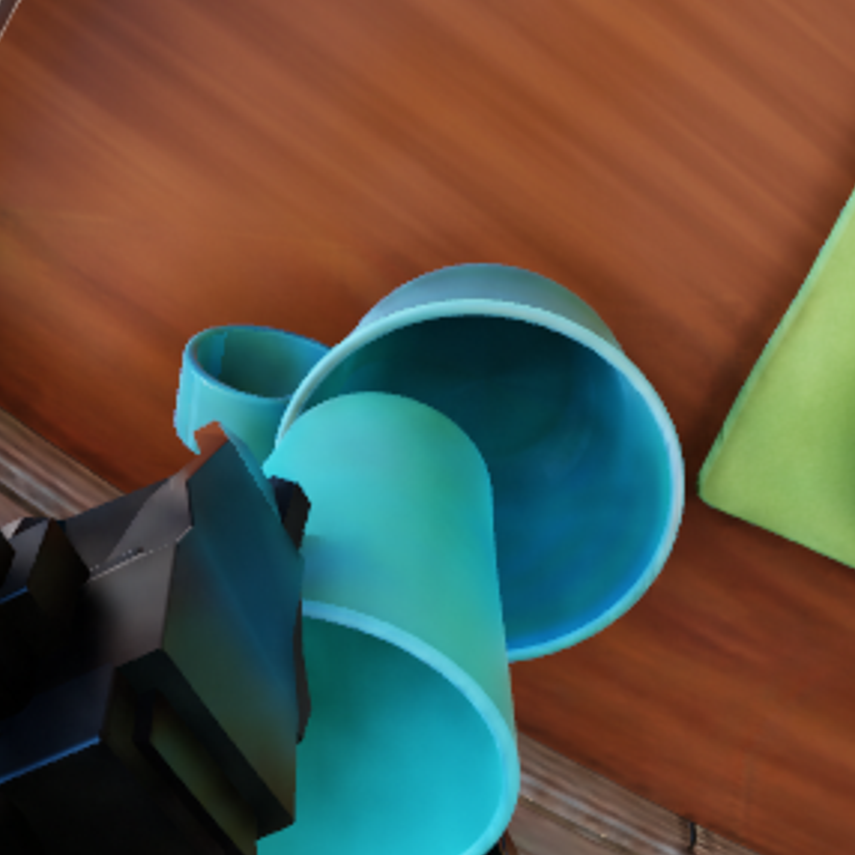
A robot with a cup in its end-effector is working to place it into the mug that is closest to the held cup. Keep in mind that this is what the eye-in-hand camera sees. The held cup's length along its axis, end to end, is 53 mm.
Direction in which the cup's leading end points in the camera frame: [0.01, -0.38, 0.92]
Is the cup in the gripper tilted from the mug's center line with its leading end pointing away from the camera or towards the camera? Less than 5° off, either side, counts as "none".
none
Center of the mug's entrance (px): (476, 500)
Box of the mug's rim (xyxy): [283, 316, 670, 655]
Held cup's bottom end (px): (381, 488)
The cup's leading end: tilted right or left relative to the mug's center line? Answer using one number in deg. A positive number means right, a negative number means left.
2
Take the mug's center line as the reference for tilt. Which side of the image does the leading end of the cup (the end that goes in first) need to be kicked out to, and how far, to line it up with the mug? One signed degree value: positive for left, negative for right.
2°
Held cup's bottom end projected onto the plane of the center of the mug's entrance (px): (384, 473)
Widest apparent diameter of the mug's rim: 387 px
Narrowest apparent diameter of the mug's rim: 338 px
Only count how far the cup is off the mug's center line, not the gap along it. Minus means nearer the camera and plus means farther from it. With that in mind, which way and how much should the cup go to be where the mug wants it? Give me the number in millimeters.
+1.9 mm
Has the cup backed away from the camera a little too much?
No
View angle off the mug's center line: 29°
